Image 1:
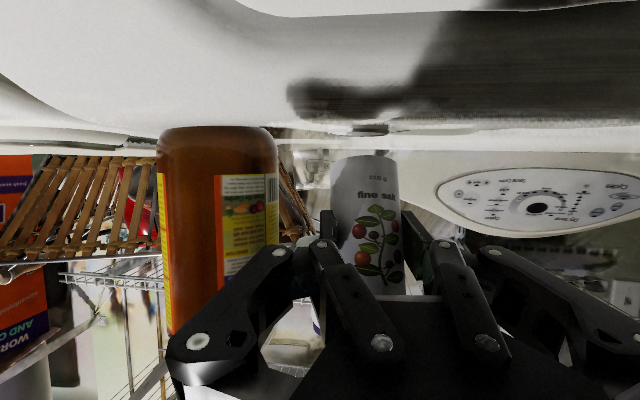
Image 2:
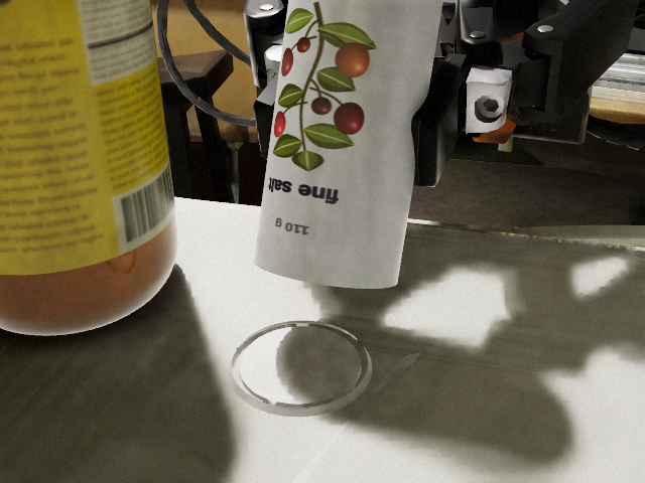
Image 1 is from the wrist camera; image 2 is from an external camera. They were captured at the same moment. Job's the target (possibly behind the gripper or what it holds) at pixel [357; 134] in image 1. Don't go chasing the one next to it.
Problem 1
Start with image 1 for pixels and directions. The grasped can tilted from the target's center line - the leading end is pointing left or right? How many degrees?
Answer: 4° left

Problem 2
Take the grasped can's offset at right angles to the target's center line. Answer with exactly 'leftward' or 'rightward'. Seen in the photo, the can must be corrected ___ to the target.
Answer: leftward

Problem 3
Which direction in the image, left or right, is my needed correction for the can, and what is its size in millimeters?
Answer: Left, 4.3 mm

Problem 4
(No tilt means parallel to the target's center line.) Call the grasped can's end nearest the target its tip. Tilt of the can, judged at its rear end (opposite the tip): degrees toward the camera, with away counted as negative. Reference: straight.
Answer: 23°

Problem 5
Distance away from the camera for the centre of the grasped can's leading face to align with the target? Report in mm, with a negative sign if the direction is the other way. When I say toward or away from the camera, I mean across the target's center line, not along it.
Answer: 14.1

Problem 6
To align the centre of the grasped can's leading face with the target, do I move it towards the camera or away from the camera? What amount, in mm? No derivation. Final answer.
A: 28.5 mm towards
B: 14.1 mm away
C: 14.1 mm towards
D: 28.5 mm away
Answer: B

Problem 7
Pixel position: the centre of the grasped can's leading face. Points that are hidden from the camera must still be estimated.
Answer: (363, 168)

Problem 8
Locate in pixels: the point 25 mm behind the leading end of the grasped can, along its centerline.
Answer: (364, 208)

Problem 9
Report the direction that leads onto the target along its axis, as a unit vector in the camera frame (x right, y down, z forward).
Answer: [0.02, -0.99, -0.14]

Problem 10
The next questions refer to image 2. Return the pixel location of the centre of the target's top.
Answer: (299, 361)

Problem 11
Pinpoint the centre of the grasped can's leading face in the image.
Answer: (325, 270)

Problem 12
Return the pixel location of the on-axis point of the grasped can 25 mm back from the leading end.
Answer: (338, 182)

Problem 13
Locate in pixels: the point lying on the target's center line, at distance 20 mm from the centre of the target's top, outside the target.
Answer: (297, 301)

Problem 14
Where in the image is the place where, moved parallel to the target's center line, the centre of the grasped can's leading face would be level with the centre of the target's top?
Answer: (326, 333)

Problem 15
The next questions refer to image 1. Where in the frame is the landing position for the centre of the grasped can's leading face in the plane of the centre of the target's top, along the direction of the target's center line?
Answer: (364, 132)

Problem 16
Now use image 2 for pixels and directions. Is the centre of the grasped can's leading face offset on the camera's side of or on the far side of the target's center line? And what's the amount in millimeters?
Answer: 12.6 mm to the far side

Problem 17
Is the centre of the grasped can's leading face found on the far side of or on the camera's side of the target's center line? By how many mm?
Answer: 12.6 mm to the far side
